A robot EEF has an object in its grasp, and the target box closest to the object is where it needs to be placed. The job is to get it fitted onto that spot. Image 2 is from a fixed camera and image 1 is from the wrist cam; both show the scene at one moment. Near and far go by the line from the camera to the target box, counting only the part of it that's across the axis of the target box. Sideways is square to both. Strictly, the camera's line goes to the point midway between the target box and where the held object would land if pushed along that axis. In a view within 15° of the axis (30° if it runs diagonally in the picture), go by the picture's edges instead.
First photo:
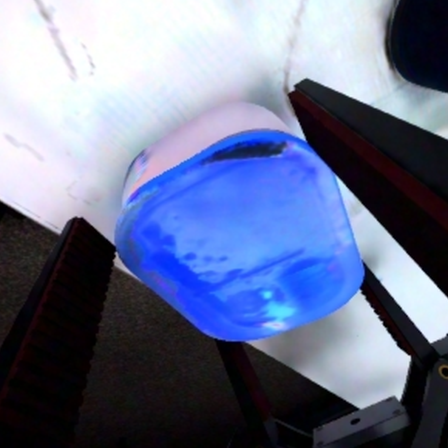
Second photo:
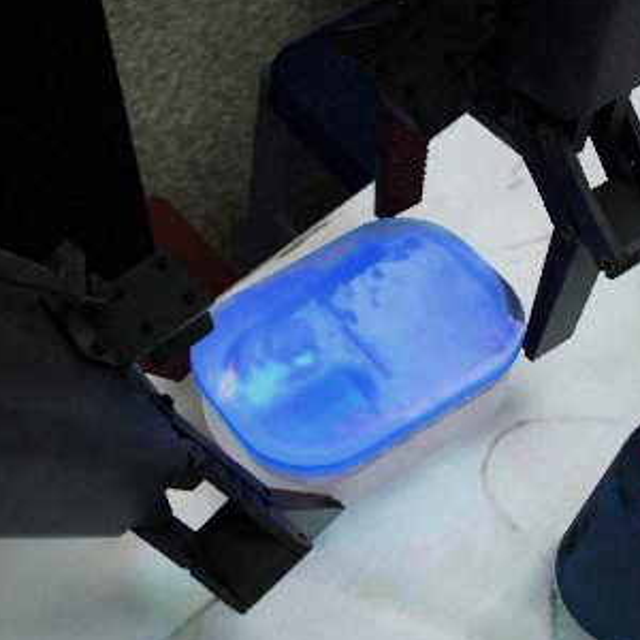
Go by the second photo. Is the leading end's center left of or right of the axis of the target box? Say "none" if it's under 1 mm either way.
none
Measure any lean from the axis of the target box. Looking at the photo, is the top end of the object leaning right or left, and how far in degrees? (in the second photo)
Left, 2.6°
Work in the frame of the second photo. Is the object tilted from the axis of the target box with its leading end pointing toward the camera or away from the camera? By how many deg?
Toward, 4.7 degrees
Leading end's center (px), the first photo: (251,261)
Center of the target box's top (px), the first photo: (249,252)
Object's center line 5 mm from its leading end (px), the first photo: (253,269)
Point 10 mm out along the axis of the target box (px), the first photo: (255,267)
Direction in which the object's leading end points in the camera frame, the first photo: [-0.10, -0.61, 0.79]
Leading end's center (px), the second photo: (357,341)
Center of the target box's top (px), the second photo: (358,349)
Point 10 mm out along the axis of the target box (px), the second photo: (359,337)
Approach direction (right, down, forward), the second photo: [0.02, 0.48, 0.88]
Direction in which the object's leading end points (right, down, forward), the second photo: [0.06, 0.55, 0.83]
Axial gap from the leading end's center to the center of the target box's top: 5.6 mm
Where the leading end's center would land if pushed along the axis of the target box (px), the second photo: (357,348)
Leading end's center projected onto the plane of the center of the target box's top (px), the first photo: (247,253)
